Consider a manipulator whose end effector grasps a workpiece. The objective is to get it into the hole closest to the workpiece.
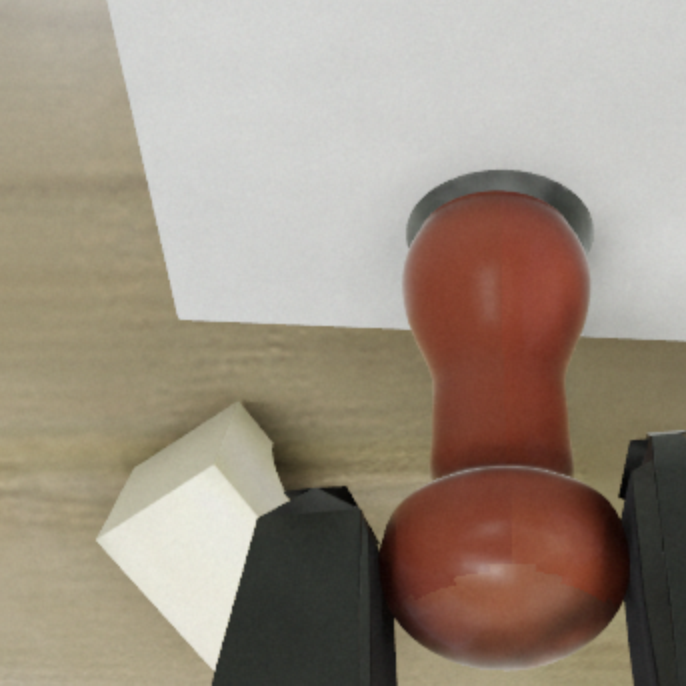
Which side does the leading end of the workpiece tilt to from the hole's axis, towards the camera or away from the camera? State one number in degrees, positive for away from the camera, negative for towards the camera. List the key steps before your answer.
Leading end at (495, 241)
50 mm back along its center line: (504, 583)
If it were straight, that would be at (499, 580)
The difference has a component of 4.0 px away from the camera
At about 3.91 px/mm, that's 4.0 / 3.91 = 1.0 mm
Its tail end leans asin(1.0 / 50) = 1° that way, so its leading end points towards the camera
Answer: -1
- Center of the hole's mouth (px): (499, 236)
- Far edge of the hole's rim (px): (500, 296)
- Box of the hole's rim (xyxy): [405, 169, 593, 295]
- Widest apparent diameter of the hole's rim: 188 px
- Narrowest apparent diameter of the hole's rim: 126 px
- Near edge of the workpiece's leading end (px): (494, 186)
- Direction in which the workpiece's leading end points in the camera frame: [-0.01, -0.77, 0.64]
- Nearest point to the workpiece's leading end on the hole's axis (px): (500, 244)
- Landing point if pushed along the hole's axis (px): (494, 234)
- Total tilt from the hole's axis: 1°
